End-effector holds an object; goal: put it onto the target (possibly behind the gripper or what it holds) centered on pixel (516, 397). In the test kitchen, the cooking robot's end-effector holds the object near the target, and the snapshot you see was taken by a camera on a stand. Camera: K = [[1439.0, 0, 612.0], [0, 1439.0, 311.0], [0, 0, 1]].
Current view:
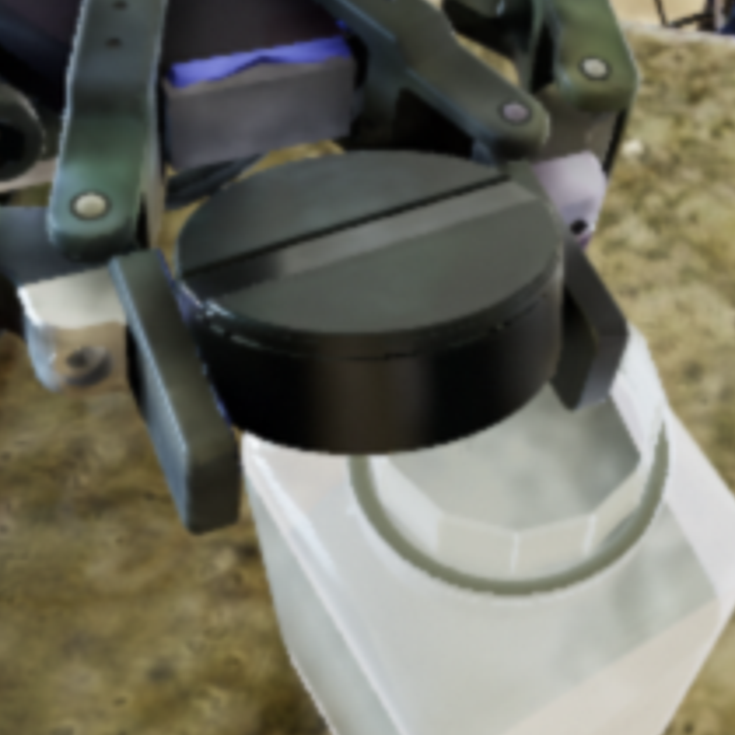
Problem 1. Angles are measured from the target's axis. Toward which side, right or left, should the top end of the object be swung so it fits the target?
right

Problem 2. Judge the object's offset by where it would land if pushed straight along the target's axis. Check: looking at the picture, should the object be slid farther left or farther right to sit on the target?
Farther right

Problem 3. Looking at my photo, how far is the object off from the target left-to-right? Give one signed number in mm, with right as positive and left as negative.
-21.9 mm

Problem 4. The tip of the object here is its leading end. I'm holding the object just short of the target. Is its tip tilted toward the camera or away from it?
Toward the camera.
